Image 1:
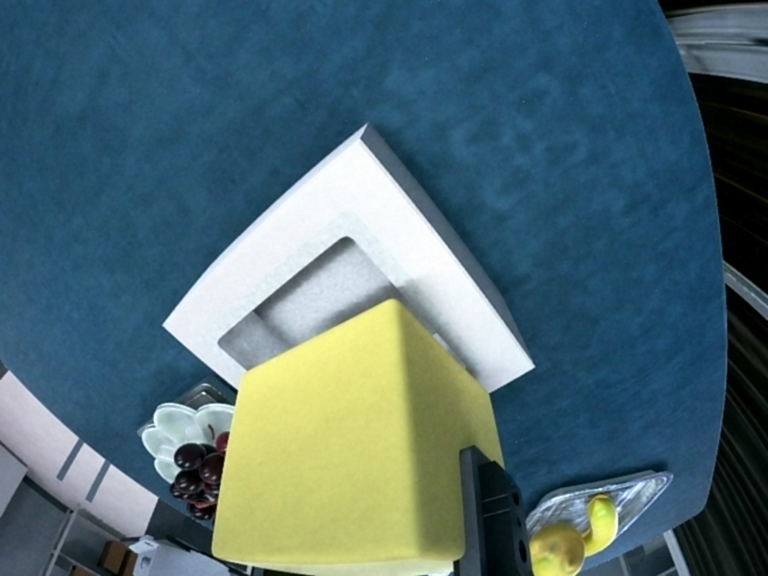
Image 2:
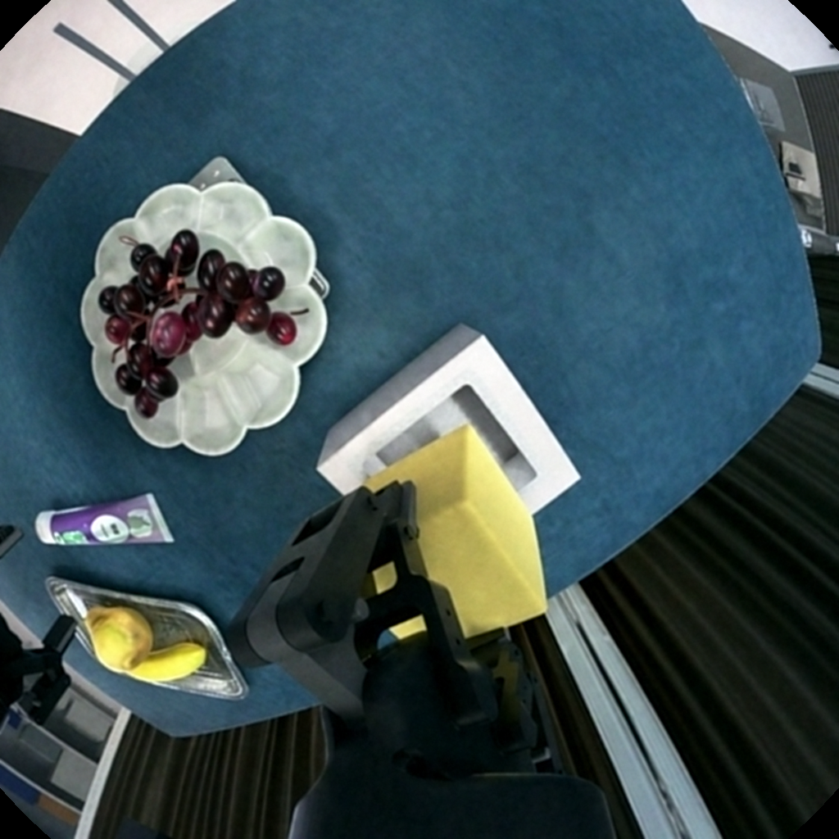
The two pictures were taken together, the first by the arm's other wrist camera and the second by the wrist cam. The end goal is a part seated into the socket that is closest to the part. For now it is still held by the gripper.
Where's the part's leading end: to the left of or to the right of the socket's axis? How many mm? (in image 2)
Left, 8.1 mm
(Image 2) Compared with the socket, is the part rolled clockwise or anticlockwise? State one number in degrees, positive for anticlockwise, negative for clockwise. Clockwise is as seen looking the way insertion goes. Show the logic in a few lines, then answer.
Across its leading end, its midline runs from [398, 524] to [503, 472]
Matched to the socket, that would run from [400, 527] to [501, 469]
So it's rolled about 4° clockwise
Answer: -4
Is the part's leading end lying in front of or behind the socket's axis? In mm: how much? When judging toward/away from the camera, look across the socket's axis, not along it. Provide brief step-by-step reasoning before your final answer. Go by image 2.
Image 2: leading end at [448, 500], socket at [453, 471]
Image 1: leading end at [369, 384], socket at [338, 358]
Let g be the gap along the axis, d the offset away from image 2's camera, and s the offset to the right in image 2
s ≈ -8.1 mm
In image 2 it looks 14.0 mm out along the axis: 0.5 g + 0.87 d + 0.03 s = 14.0
In image 1 it looks 8.3 mm out along the axis: 0.66 g - 0.36 d - 0.66 s = 8.3
Solving: g = 10.2 mm, d = 10.5 mm
Answer: Behind, 10.5 mm
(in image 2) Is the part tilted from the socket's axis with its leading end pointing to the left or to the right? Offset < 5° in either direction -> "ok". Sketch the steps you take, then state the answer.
Leading end at [448, 500]
50 mm back along its center line: [439, 562]
If it were straight, that would be at [465, 559]
The difference has a component of 26.1 px to the left
At about 2.24 px/mm, that's 26.1 / 2.24 = 11.7 mm
Its tail end leans asin(11.7 / 50) = 14° that way, so its leading end points to the right
Answer: Right
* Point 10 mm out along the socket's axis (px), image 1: [335, 375]
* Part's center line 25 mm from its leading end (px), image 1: [369, 445]
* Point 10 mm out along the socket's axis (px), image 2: [457, 480]
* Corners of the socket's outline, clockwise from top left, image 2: [358, 465], [467, 380], [539, 475], [441, 545]
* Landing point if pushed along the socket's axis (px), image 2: [445, 491]
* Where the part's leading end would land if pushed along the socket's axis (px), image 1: [370, 366]
